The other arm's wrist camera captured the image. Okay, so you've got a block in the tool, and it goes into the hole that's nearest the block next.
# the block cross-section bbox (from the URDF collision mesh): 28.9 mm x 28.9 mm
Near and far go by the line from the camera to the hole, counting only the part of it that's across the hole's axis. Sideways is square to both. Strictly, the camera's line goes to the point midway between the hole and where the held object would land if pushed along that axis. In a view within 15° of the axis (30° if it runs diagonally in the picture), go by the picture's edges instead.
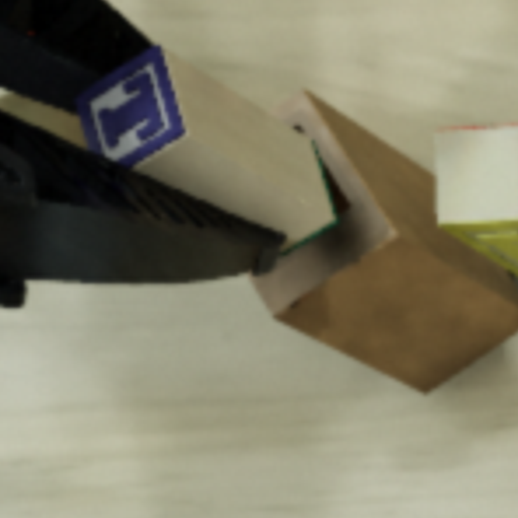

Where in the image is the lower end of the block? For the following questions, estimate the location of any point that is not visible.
[287, 205]
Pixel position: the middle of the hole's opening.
[283, 193]
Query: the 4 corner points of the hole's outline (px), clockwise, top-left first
[214, 180], [298, 123], [351, 206], [267, 263]
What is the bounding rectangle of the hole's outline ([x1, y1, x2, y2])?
[214, 123, 351, 263]
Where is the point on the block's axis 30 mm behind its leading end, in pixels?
[127, 114]
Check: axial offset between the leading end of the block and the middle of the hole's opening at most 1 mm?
No
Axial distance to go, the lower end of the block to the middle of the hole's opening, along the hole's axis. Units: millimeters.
9.4 mm
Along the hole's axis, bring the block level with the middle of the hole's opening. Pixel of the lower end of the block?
[329, 229]
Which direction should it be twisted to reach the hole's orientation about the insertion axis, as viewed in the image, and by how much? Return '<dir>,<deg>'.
counterclockwise,10
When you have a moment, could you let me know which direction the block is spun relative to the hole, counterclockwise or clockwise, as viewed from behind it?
Clockwise
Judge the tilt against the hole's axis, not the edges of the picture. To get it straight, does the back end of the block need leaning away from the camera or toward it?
Toward the camera
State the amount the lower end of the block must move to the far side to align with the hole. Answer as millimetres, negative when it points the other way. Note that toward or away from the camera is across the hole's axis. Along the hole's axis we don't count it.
18.0
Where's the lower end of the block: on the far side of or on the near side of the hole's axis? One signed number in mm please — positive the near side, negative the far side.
18.0
